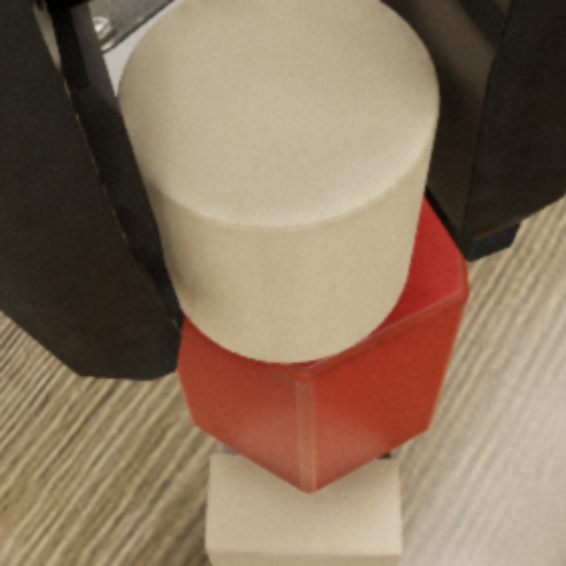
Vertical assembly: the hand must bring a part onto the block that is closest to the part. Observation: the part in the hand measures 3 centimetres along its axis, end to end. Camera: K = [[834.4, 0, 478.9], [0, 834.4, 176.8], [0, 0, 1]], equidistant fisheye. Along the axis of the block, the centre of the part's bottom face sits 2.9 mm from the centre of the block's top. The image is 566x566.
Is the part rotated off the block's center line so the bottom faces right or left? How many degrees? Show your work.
Bottom at (287, 249)
20 mm back along its center line: (280, 150)
If it were straight, that would be at (285, 129)
The difference has a component of 4.4 px left
At about 10.28 px/mm, that's 4.4 / 10.28 = 0.4 mm
Its top leans asin(0.4 / 20) = 1° that way, so its bottom points right
=> 1° right
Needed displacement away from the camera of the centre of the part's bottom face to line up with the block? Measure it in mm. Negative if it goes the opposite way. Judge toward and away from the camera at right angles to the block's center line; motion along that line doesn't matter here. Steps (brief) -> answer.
Bottom at (287, 249), block at (310, 216)
Gap along the axis ≈ 2.9 mm
Pushed straight on, it lands at (288, 263)
Its miss has a component of 47.5 px towards the camera
Scale that way ≈ 6.64 px/mm
Offset = 47.5 / 6.64 = 7.2 mm
=> 7.2
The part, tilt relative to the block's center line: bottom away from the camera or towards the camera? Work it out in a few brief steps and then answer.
If it were straight, the part would be seen about 36° from end-on
It's seen about 28° from end-on
Its top leans 36 - 28 = 8° towards the camera, so its bottom points away from the camera
=> away
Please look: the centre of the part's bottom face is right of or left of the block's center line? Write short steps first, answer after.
Bottom at (287, 249), block at (310, 216)
Gap along the axis ≈ 2.9 mm
Pushed straight on, it lands at (288, 263)
Its miss has a component of 22.3 px left
Scale that way ≈ 8.2 px/mm
Offset = 22.3 / 8.2 = 2.7 mm
=> left
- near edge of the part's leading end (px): (289, 365)
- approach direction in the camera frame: [-0.16, 0.65, 0.74]
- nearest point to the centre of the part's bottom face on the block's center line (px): (310, 201)
